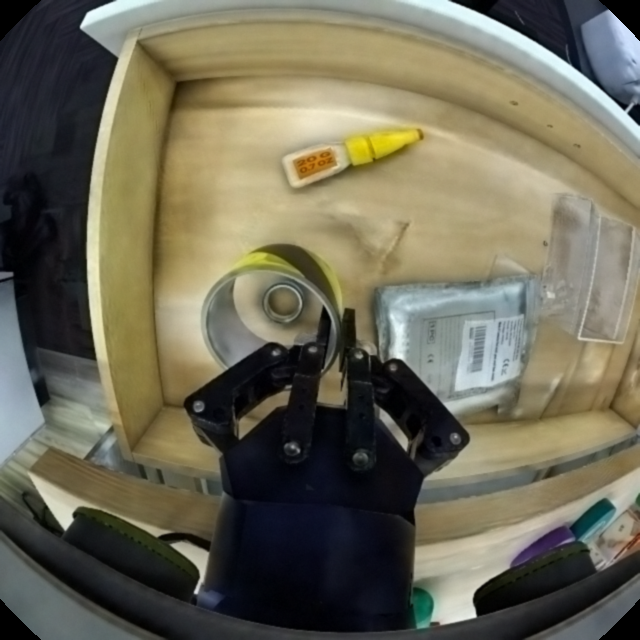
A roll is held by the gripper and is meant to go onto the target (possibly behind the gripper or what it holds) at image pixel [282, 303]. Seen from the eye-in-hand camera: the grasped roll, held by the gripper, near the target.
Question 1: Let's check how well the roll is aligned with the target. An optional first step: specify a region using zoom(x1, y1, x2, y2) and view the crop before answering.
zoom(150, 200, 360, 410)
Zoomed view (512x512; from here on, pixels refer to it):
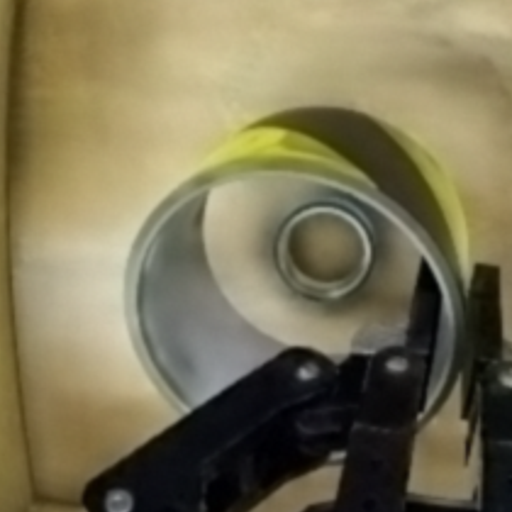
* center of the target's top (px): [323, 252]
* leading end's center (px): [324, 244]
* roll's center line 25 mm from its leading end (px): [308, 281]
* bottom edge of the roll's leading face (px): [334, 364]
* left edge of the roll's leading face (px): [192, 241]
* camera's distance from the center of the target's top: 23.9 cm
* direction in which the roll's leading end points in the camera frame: [0.07, -0.46, 0.89]
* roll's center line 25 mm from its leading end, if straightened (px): [316, 265]
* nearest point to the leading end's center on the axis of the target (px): [318, 267]
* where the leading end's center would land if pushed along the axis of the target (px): [330, 232]
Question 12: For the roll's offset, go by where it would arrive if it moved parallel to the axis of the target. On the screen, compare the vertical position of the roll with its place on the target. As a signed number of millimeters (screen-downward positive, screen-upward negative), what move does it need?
+7.0 mm
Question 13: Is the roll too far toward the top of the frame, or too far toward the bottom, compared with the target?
Too far toward the top
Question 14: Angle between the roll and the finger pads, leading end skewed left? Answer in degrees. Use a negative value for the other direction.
0
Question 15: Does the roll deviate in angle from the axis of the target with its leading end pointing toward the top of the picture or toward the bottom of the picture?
up
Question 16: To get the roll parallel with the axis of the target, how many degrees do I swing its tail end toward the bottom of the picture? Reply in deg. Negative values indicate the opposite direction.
-11
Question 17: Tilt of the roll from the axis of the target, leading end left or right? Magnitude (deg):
6 degrees right
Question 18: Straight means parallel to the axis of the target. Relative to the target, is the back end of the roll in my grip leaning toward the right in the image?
No
